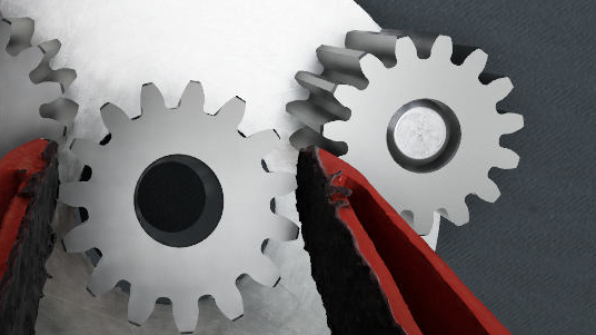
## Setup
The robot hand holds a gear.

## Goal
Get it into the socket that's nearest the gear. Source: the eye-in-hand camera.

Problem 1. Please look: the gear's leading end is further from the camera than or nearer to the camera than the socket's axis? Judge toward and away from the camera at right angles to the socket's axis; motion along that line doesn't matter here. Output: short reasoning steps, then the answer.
Leading end at (171, 196), socket at (175, 207)
Gap along the axis ≈ 17.7 mm
Pushed straight in, it lands at (166, 172)
Its miss has a component of 37.0 px nearer to the camera
Scale that way ≈ 3.86 px/mm
Offset = 37.0 / 3.86 = 9.6 mm
Answer: nearer
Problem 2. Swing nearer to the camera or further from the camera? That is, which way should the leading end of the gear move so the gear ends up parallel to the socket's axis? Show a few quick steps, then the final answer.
If it were straight, the gear would be seen about 20° from end-on
It's seen about 3° from end-on
Its back end leans 20 - 3 = 17° nearer to the camera, so its leading end points further from the camera
Answer: nearer
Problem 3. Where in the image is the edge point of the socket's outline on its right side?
(273, 186)
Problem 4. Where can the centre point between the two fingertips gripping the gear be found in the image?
(174, 187)
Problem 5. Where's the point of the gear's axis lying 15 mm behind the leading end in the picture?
(175, 198)
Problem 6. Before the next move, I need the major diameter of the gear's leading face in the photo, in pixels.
200
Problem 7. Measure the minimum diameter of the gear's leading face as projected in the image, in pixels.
191
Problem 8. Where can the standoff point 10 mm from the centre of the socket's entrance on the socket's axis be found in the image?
(178, 223)
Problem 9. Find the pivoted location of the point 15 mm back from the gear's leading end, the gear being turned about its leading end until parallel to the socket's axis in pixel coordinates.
(177, 223)
